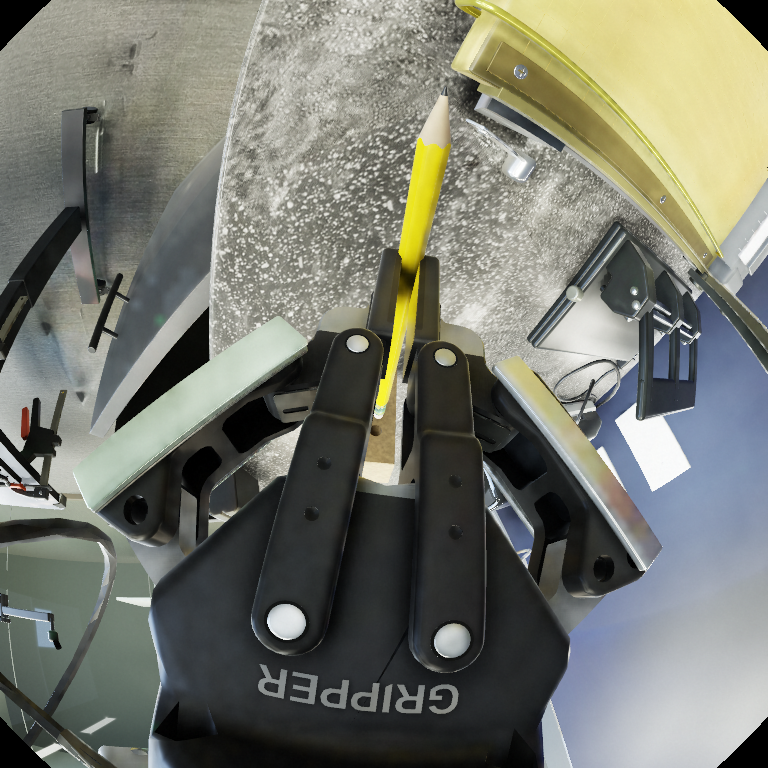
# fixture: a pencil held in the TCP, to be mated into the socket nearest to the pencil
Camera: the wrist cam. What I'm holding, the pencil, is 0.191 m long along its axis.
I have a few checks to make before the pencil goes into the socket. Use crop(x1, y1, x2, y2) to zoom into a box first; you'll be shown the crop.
crop(310, 360, 410, 460)
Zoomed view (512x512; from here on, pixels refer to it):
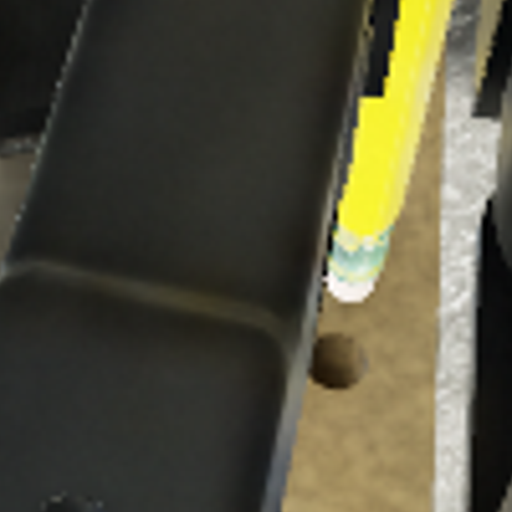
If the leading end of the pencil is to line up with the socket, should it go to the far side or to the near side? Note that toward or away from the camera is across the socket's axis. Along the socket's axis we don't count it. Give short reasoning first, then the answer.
Leading end at [349, 280], socket at [336, 361]
Gap along the axis ≈ 26.4 mm
Pushed straight in, it lands at [330, 380]
Its miss has a component of 19.2 px to the near side
Scale that way ≈ 6.25 px/mm
Offset = 19.2 / 6.25 = 3.1 mm
Answer: Far side
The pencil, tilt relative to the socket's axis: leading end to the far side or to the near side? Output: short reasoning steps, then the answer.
Leading end at [349, 280]
50 mm back along its center line: [386, 104]
If it were straight, that would be at [400, 26]
The difference has a component of 73.8 px to the near side
At about 7.57 px/mm, that's 73.8 / 7.57 = 9.7 mm
Its tail end leans asin(9.7 / 50) = 11° that way, so its leading end points to the far side
Answer: Far side
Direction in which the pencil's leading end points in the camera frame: [-0.09, 0.43, 0.90]
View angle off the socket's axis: 30°
